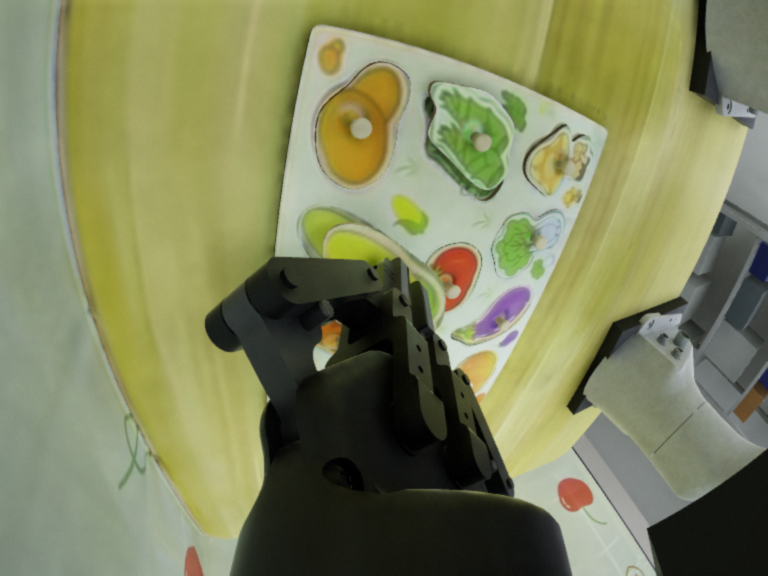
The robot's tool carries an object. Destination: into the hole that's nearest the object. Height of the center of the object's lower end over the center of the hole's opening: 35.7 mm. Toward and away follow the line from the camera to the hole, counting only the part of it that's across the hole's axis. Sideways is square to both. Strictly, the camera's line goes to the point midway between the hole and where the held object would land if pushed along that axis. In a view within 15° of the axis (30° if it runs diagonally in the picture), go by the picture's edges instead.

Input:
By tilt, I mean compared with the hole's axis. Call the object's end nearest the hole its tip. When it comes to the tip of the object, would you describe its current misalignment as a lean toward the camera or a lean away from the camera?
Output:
Away

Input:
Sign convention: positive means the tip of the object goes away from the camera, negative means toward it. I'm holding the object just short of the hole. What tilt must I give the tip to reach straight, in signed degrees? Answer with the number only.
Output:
-13

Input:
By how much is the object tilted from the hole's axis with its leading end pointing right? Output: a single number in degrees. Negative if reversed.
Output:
2

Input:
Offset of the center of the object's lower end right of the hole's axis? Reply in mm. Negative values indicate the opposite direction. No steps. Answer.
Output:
7.8

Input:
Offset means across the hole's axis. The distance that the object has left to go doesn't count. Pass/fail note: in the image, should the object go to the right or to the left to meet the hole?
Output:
To the left
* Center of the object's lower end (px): (384,286)
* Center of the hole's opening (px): (353,258)
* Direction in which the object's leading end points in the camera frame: [-0.19, -0.40, 0.90]
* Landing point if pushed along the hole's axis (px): (366,253)
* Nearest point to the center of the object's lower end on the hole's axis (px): (370,291)
